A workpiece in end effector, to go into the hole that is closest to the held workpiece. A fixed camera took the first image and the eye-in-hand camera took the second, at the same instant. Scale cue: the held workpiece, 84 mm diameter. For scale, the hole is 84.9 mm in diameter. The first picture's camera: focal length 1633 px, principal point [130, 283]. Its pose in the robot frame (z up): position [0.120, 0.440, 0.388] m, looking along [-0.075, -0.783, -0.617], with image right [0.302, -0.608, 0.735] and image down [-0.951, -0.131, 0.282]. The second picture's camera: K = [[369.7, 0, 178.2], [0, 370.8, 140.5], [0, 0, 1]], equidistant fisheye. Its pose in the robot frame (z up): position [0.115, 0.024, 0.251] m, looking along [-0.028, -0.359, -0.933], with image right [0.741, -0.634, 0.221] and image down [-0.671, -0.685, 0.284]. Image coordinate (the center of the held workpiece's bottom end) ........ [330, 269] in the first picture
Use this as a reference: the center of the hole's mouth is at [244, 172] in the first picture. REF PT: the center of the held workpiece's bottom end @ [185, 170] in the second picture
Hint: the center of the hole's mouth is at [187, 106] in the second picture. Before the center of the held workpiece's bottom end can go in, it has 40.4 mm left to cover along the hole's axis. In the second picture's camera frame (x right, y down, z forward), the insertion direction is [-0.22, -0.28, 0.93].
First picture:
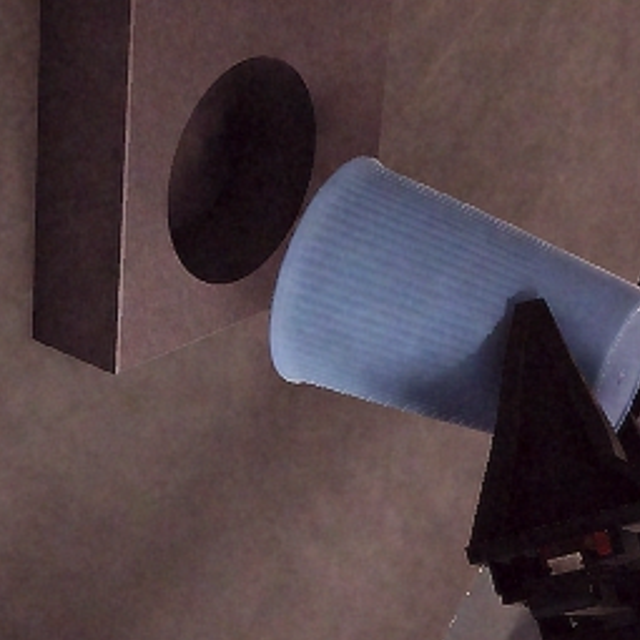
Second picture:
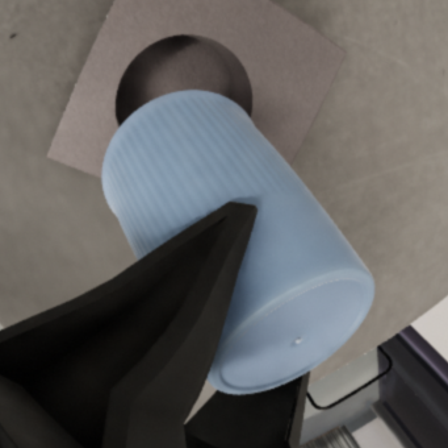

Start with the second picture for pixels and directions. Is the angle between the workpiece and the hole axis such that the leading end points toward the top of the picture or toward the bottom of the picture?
Up
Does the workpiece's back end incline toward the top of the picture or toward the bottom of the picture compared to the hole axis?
Down
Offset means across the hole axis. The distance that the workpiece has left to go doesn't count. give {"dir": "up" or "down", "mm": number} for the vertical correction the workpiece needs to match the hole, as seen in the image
{"dir": "up", "mm": 23.9}
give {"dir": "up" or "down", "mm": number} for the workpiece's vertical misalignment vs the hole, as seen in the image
{"dir": "down", "mm": 23.9}
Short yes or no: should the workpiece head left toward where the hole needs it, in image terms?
No
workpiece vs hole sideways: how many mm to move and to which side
11.0 mm, right
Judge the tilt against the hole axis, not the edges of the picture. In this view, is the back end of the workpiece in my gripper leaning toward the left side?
No
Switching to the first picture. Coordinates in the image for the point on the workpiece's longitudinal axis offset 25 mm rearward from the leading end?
[392, 292]
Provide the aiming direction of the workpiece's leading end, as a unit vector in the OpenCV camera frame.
[-0.81, -0.33, 0.49]
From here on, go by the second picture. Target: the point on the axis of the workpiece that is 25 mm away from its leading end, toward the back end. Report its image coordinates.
[201, 196]
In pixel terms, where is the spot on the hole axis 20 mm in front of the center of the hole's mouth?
[195, 113]
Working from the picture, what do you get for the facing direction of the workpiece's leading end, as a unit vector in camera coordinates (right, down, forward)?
[-0.29, -0.40, 0.87]
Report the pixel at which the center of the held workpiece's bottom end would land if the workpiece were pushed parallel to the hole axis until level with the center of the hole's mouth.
[169, 146]
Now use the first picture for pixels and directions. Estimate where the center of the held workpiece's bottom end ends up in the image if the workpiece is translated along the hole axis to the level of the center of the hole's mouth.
[241, 239]
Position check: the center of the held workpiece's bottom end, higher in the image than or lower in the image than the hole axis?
Lower
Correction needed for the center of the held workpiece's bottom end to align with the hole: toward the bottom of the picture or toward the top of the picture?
Up
